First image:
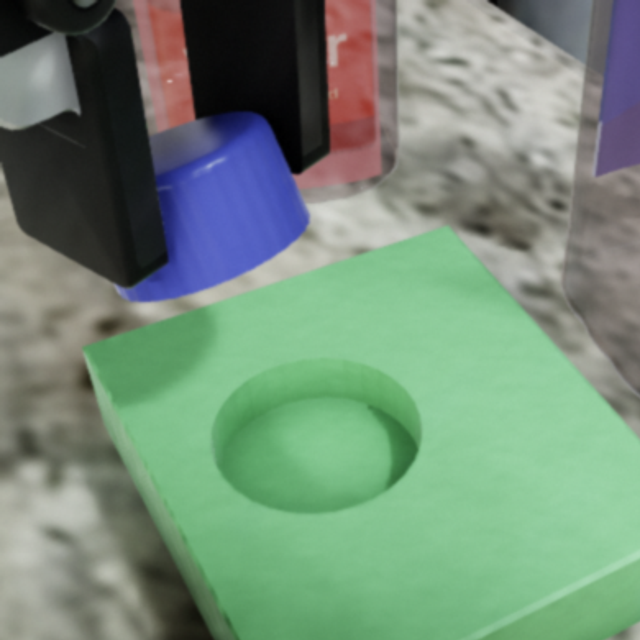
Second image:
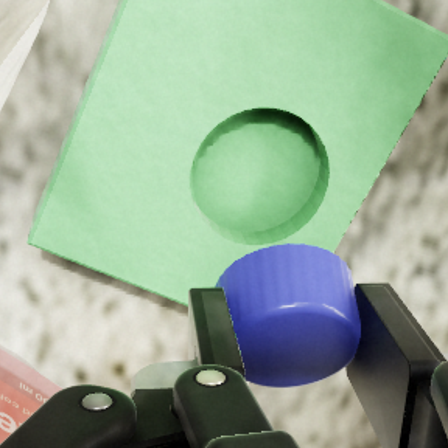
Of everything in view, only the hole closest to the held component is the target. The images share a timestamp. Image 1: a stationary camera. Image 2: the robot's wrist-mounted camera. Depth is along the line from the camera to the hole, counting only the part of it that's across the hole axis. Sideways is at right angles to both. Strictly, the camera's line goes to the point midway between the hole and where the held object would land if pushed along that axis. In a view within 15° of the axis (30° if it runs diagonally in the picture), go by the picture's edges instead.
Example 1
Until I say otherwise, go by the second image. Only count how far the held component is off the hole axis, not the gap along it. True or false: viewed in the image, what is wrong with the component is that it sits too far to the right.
False
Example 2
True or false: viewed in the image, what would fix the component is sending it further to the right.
True
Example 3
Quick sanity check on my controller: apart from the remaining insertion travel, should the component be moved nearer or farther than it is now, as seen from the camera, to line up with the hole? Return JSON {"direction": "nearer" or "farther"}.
{"direction": "nearer"}
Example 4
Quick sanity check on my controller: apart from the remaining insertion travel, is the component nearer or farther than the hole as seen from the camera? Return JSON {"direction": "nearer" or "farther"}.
{"direction": "farther"}
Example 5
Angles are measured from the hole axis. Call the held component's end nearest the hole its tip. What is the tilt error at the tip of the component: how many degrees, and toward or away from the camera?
22° toward the camera
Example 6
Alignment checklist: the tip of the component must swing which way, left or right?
left
